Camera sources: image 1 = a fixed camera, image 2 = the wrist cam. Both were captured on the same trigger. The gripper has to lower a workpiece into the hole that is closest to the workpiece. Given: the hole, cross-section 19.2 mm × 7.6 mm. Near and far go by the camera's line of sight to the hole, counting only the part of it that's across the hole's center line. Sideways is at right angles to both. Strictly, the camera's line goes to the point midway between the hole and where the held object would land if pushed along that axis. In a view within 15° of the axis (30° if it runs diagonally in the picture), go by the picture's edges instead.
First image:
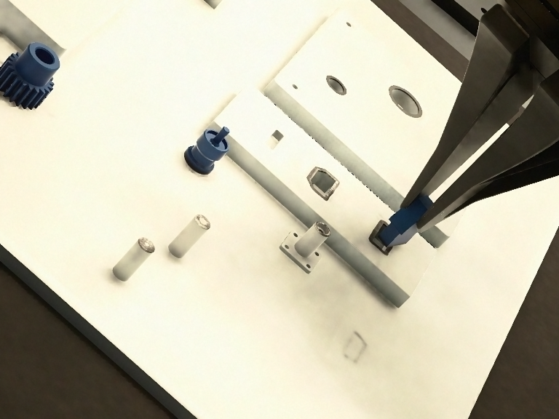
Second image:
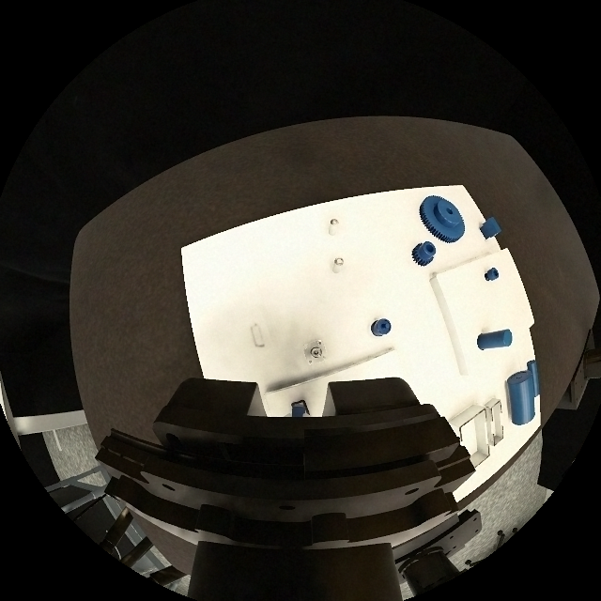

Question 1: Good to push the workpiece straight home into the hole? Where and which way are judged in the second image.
No. Swing the workpiece's rear end 3.8° toward the camera, pivoting on its leading end. Twist it 22.6° counterclockwise, as seen from its rear end. Shift the workpiece 0.34 cm right. Then guide it straight in.
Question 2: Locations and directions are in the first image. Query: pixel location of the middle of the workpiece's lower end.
(391, 240)
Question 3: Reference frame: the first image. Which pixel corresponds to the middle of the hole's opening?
(384, 237)
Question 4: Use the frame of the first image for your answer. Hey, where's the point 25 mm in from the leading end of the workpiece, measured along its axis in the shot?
(427, 203)
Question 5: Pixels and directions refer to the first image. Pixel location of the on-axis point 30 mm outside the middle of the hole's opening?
(425, 195)
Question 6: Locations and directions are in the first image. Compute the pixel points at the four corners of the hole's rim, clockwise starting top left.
(383, 223), (395, 234), (384, 251), (372, 240)
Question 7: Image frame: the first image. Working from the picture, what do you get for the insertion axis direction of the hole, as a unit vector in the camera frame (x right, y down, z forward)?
[-0.59, 0.63, 0.51]
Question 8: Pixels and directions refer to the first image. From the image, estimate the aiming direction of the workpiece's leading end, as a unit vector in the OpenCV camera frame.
[-0.61, 0.66, 0.44]
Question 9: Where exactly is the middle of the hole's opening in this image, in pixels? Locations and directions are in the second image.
(301, 414)
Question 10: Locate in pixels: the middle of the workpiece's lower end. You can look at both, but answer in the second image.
(297, 414)
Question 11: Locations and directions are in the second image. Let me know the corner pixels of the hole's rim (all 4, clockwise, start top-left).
(293, 404), (302, 402), (310, 423), (301, 425)
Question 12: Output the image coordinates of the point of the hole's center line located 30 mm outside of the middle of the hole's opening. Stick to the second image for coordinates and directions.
(301, 425)
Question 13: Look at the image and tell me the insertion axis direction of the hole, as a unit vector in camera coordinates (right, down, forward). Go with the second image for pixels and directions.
[0.01, 0.24, 0.97]
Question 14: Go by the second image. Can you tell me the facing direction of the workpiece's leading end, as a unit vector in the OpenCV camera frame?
[-0.01, 0.17, 0.99]
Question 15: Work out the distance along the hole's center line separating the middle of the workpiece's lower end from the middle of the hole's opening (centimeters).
0.22 cm
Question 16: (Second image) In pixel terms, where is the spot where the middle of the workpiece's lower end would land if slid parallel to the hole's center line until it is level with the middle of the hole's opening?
(297, 413)
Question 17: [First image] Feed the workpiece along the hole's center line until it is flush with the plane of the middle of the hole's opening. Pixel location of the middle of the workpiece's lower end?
(388, 243)
